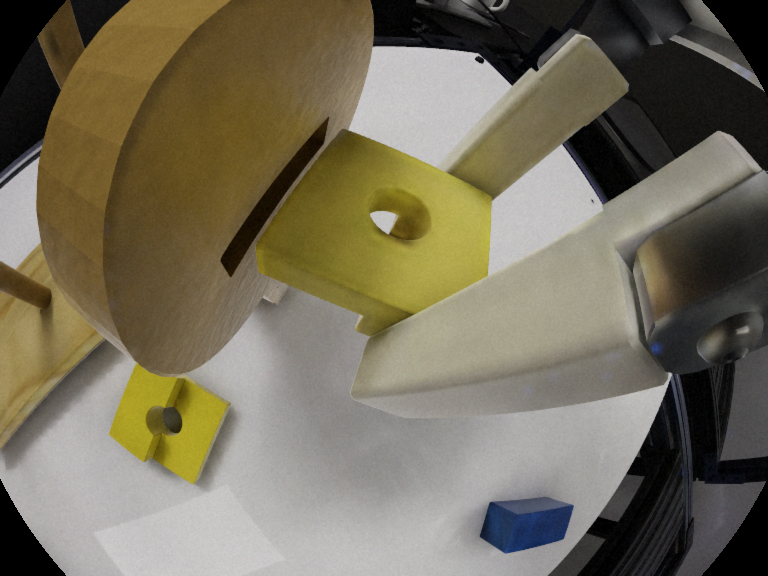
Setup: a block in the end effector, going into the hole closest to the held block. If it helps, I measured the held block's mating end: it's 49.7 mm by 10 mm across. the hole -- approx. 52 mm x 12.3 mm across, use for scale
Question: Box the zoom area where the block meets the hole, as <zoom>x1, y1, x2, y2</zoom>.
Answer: <zoom>140, 0, 550, 410</zoom>
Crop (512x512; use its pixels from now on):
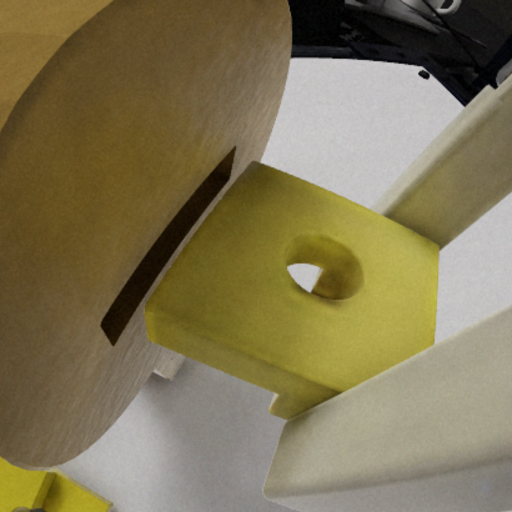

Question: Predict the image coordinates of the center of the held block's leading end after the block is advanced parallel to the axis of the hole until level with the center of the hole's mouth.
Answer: (180,222)

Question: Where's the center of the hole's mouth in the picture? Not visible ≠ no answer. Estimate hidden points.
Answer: (175,233)

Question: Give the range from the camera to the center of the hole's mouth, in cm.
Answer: 8.0 cm

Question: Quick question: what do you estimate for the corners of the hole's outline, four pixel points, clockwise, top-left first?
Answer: (236,144), (229,178), (113,347), (99,324)

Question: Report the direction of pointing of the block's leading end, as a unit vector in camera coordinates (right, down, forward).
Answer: [-0.92, -0.38, -0.13]

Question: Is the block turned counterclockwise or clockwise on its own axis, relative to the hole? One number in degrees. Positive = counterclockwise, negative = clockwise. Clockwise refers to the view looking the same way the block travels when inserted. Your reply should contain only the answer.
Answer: -9

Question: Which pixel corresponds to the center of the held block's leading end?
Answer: (204,233)

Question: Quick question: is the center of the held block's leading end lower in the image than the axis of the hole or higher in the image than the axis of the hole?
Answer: higher

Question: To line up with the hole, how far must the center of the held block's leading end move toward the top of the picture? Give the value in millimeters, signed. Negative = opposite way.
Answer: -2.6

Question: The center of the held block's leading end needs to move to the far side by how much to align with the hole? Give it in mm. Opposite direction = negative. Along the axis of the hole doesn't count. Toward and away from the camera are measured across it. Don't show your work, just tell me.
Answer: +0.3

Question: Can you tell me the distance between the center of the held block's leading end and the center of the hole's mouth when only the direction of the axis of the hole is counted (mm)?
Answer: 5.8 mm

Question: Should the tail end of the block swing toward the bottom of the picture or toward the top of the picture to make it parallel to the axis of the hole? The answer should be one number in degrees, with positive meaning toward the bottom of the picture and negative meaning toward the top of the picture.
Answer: +4

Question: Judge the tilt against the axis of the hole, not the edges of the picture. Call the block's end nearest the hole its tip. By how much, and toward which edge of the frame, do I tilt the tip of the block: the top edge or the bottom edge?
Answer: 4° toward the top edge

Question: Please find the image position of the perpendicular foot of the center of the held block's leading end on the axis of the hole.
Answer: (199,244)

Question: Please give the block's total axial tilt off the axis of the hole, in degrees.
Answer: 4 deg
